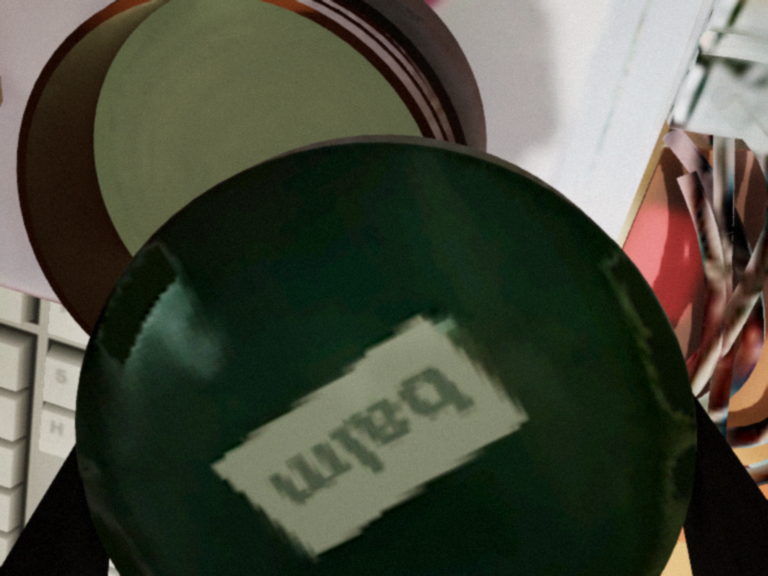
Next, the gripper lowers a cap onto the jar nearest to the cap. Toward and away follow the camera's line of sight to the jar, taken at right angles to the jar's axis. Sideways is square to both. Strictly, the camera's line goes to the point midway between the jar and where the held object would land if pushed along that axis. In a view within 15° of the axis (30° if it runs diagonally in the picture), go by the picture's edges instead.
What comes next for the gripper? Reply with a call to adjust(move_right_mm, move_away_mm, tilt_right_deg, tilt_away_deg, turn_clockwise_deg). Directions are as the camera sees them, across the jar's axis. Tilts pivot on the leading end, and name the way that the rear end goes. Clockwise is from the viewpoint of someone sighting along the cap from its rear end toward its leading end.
adjust(-35.7, -4.7, 0, 13, 0)
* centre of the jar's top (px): [228, 221]
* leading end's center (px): [385, 414]
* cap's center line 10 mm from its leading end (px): [381, 442]
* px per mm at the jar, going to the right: 6.3
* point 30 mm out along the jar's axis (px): [149, 302]
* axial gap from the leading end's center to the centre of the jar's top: 18 mm
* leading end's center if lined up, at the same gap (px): [184, 266]
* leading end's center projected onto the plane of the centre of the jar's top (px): [405, 353]
